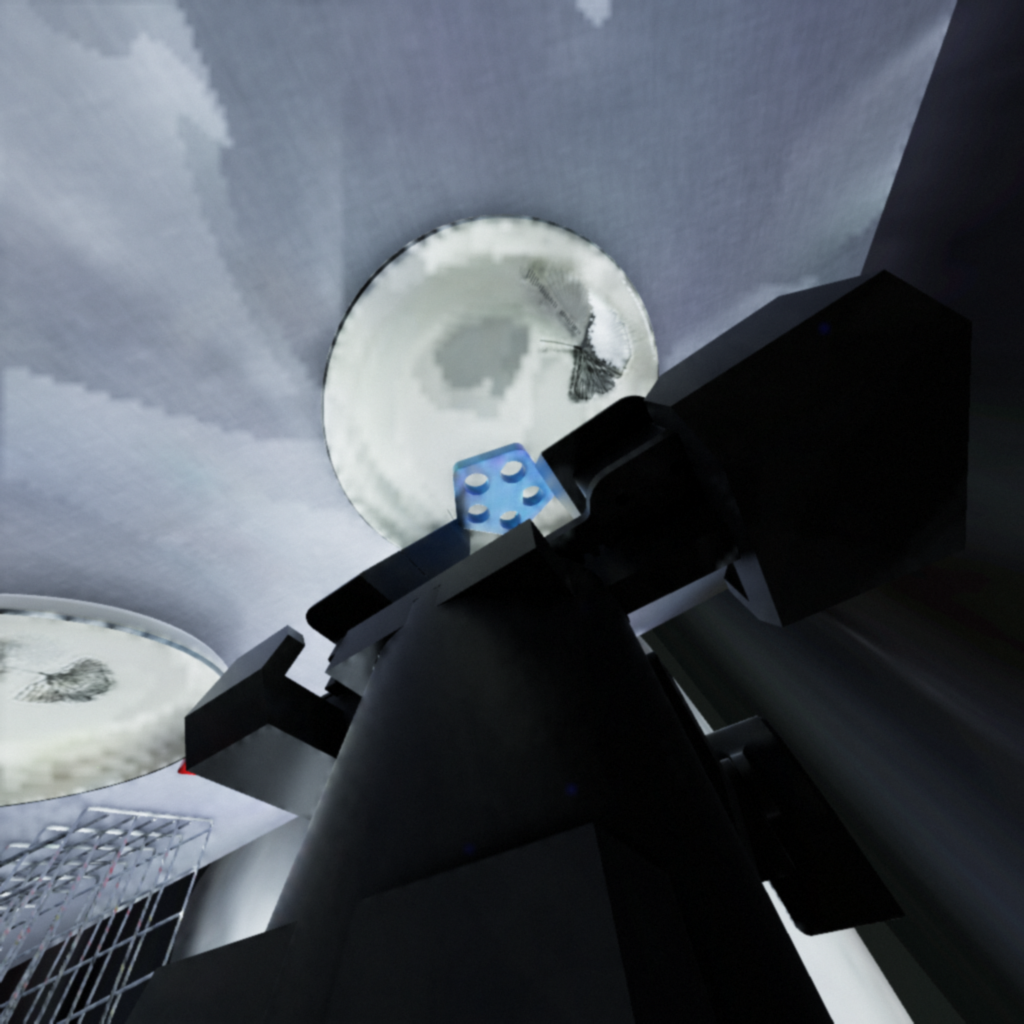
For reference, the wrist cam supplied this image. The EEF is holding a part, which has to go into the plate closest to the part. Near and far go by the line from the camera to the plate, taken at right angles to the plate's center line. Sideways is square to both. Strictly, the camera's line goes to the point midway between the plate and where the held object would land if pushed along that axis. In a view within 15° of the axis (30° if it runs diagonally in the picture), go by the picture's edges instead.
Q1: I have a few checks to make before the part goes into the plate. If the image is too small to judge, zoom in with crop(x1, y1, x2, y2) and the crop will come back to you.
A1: crop(120, 50, 750, 680)
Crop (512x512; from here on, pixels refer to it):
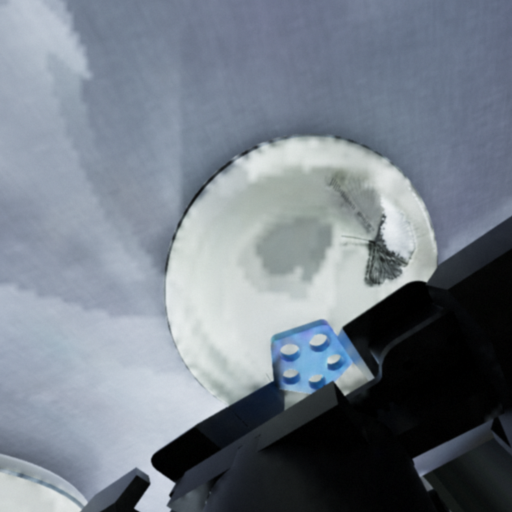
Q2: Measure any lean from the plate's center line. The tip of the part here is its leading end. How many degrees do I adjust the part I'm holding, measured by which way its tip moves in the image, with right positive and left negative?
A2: -8°
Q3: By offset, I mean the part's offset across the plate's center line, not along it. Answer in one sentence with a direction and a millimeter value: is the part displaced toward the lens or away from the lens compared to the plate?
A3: It is displaced 8.3 mm away from the lens.
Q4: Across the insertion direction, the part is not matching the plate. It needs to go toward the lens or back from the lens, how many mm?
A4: Toward the lens, 8.3 mm.
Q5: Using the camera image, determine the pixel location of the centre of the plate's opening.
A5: (321, 321)
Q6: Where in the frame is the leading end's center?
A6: (308, 357)
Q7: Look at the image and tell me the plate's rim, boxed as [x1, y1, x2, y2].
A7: [171, 141, 434, 419]
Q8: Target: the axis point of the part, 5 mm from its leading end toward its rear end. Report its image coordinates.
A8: (309, 361)
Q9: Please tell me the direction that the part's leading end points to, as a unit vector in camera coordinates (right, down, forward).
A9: [-0.18, -0.60, 0.78]
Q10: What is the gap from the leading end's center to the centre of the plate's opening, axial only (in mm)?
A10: 12.4 mm
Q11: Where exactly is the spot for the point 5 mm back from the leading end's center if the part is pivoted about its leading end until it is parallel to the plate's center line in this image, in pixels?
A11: (310, 361)
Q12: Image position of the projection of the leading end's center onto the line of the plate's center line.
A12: (328, 329)
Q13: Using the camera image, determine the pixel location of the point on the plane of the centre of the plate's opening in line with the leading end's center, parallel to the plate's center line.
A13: (303, 348)
